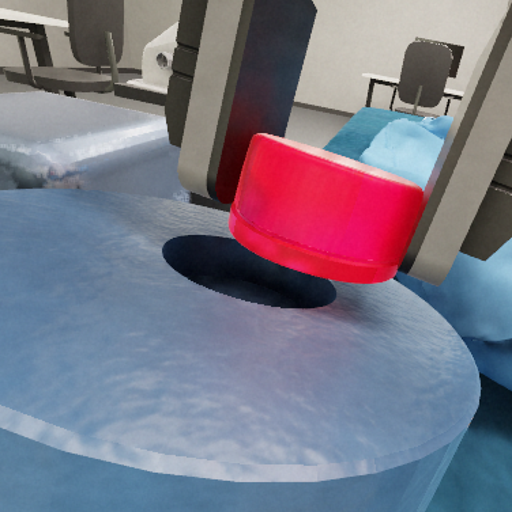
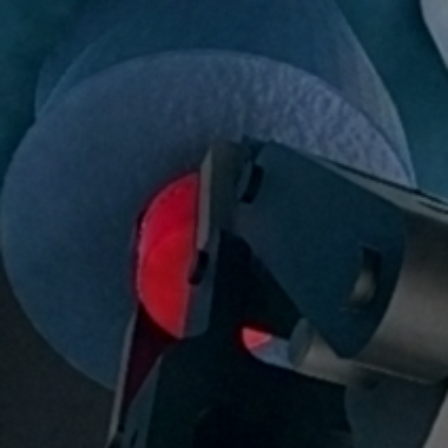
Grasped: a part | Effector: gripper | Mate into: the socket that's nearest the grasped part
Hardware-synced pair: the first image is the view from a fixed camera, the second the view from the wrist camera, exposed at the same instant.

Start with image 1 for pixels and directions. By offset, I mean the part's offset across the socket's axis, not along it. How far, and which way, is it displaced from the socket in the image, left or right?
9.0 mm right

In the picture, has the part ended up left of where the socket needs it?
No

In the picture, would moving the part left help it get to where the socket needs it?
Yes

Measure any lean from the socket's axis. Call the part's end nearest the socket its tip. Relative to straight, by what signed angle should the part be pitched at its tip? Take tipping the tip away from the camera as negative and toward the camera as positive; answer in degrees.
+5.1°

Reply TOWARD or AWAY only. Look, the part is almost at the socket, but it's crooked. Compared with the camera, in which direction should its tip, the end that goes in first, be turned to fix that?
TOWARD

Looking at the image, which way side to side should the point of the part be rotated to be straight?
Left

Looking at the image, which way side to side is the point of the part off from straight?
Right

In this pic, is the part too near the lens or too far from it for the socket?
Too near

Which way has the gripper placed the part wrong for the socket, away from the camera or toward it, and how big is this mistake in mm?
Toward the camera, 2.3 mm.
